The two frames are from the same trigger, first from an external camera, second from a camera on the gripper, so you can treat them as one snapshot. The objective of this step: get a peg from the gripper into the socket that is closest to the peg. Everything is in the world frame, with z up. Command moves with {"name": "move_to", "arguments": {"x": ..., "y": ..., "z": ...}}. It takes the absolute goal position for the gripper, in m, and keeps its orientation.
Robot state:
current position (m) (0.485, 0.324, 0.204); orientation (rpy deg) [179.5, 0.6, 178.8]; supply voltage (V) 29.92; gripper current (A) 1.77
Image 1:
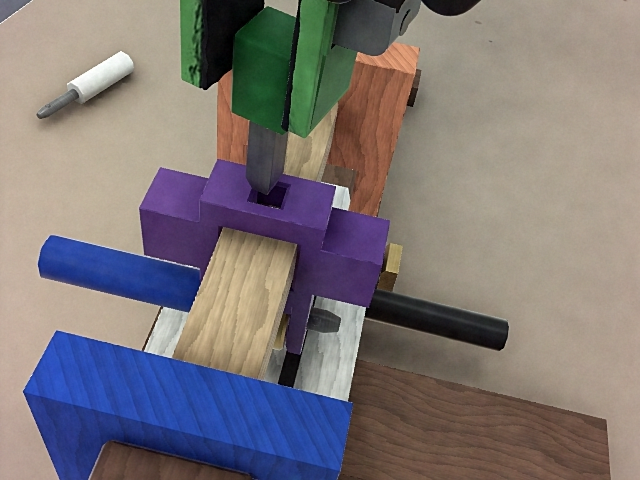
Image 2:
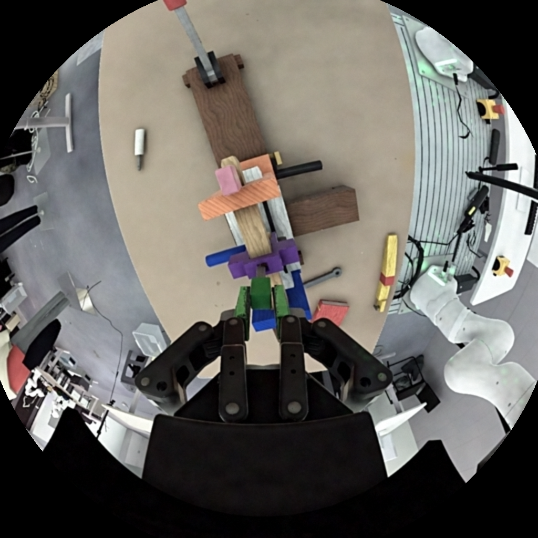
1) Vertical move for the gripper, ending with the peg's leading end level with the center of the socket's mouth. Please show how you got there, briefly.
Now at (0.485, 0.324, 0.204)
Move by (0.000, 0.000, -0.001)
x: 0.485 + 0.000 = 0.485
y: 0.324 + 0.000 = 0.324
z: 0.204 - 0.001 = 0.203
Final answer: {"name": "move_to", "arguments": {"x": 0.485, "y": 0.324, "z": 0.203}}
